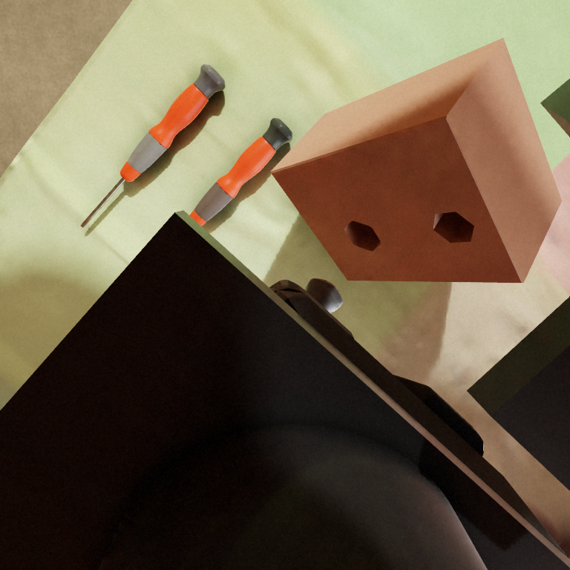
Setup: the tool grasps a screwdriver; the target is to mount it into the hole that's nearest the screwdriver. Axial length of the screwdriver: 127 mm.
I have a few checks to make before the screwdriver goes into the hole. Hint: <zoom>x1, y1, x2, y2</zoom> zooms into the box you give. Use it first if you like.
<zoom>290, 190, 450, 350</zoom>
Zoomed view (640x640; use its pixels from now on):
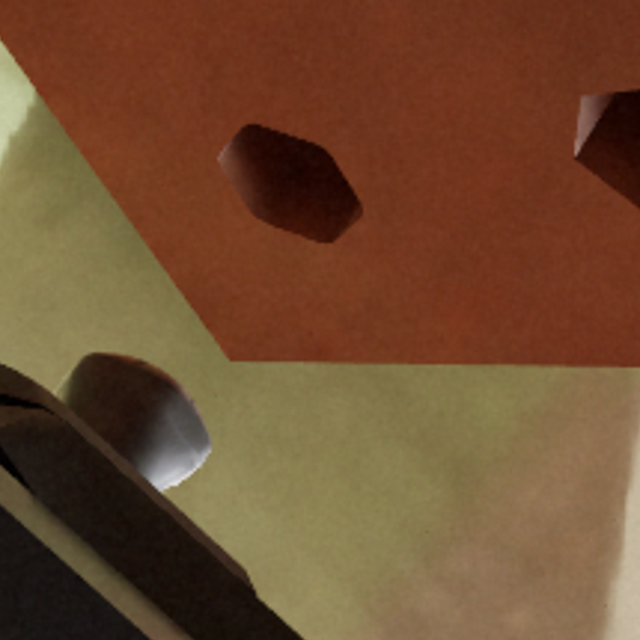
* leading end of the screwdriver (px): (150, 393)
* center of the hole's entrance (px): (289, 184)
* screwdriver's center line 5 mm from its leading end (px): (125, 429)
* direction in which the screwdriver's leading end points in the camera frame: [0.55, -0.72, 0.42]
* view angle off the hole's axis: 55°
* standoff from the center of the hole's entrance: 39 mm
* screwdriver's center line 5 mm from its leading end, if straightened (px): (125, 428)
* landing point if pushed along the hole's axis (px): (335, 137)

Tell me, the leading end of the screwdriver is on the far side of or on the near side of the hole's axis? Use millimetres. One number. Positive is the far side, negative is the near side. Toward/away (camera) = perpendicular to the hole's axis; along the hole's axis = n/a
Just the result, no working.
-12

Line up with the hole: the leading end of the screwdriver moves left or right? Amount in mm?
left, 1 mm
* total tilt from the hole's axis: 1°
